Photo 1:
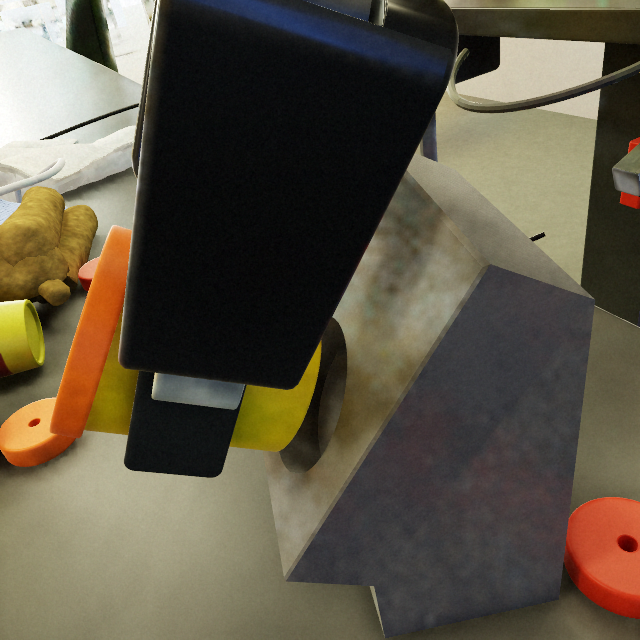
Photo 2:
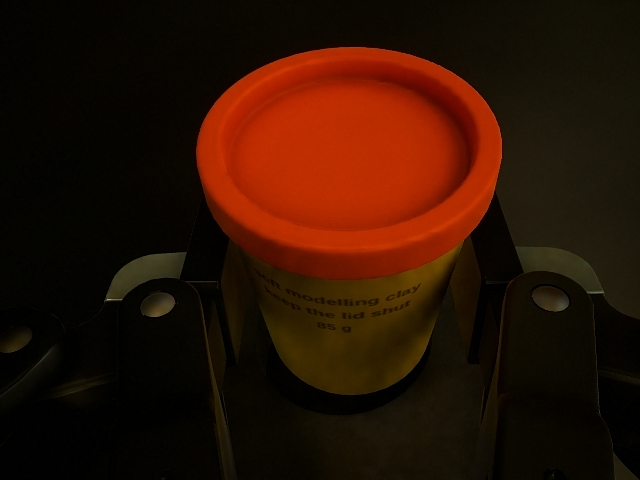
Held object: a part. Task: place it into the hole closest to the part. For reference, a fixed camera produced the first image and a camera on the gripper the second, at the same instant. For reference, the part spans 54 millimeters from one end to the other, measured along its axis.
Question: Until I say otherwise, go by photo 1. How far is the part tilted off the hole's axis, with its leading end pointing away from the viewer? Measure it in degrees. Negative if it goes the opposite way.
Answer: -3
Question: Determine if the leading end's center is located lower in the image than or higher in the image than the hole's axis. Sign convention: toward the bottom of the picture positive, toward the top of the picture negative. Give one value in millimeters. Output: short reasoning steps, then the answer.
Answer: Leading end at (291, 382), hole at (308, 393)
Gap along the axis ≈ 4.9 mm
Pushed straight in, it lands at (307, 385)
Its miss has a component of 7.2 px toward the top of the picture
Scale that way ≈ 3.72 px/mm
Offset = 7.2 / 3.72 = 1.9 mm
Answer: -1.9
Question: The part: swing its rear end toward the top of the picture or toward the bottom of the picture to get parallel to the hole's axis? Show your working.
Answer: Leading end at (291, 382)
50 mm back along its center line: (100, 332)
If it were straight, that would be at (97, 343)
The difference has a component of 11.1 px toward the top of the picture
At about 4.24 px/mm, that's 11.1 / 4.24 = 2.6 mm
Its rear end leans asin(2.6 / 50) = 3° that way, so its leading end points toward the bottom of the picture
Answer: down
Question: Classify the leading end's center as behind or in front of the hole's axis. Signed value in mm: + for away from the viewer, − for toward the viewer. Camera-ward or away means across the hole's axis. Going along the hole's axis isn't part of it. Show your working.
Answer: Photo 1: leading end at (291, 382), hole at (308, 393)
Photo 2: leading end at (350, 319), hole at (342, 329)
Let g be the gap along the axis, d the offset away from photo 1's camera, and s the offset downward in photo 1
s ≈ -1.9 mm
In photo 1 it looks 5.0 mm out along the axis: 0.92 g + 0.4 d = 5.0
In photo 2 it looks 2.0 mm across the axis (right is positive): 0.89 d - 0.46 s = 2.0
Solving: g = 4.9 mm, d = 1.3 mm
Answer: 1.3
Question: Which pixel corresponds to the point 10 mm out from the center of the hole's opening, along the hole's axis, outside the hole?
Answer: (274, 386)
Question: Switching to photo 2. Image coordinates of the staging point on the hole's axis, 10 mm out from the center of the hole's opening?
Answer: (338, 303)
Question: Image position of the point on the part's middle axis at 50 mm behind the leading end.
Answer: (347, 150)
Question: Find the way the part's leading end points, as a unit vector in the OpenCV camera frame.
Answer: [0.05, 0.66, 0.75]
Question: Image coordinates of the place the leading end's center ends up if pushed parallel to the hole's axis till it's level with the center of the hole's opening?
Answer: (351, 331)
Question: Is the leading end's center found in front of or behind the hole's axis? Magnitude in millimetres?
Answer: in front, 1.1 mm
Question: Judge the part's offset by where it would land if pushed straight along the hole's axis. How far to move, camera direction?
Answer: 1.1 mm away from the camera.
